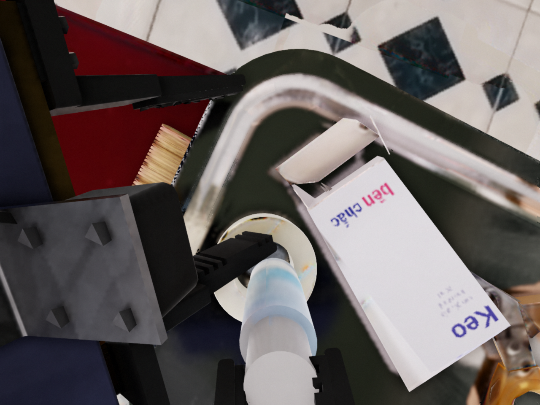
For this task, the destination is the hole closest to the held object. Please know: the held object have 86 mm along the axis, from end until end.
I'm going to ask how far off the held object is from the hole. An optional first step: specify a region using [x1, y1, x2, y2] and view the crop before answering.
[180, 170, 360, 350]
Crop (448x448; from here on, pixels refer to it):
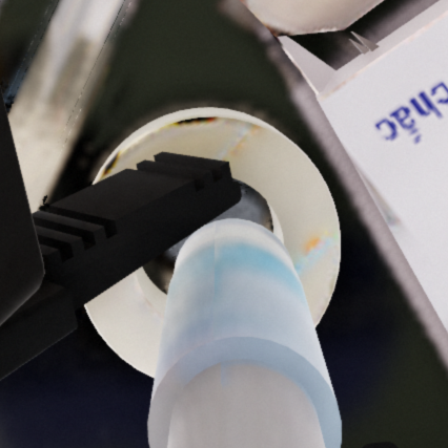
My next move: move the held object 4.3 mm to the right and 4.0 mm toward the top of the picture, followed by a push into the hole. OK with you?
No. That move goes the wrong way. Tilt the held object's tail end 3.7° to the right, pivoting on its leading end. Move the held object 4.3 mm to the left and 4.0 mm toward the top of the picture. Then slide it straight in.
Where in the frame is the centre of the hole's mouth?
(208, 252)
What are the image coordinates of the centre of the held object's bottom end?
(234, 278)
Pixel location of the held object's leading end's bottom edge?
(234, 338)
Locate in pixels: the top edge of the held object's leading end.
(234, 217)
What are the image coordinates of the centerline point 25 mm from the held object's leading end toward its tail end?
(237, 323)
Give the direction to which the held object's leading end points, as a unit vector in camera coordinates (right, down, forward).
[-0.01, -0.07, 1.00]
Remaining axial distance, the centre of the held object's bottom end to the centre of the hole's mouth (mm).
Can't tell exactly when looking along the axis: probably 0 to 19 mm. A look from the side would help.
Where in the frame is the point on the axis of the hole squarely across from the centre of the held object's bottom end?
(209, 256)
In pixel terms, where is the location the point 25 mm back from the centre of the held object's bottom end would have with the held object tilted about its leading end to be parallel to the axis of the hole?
(248, 320)
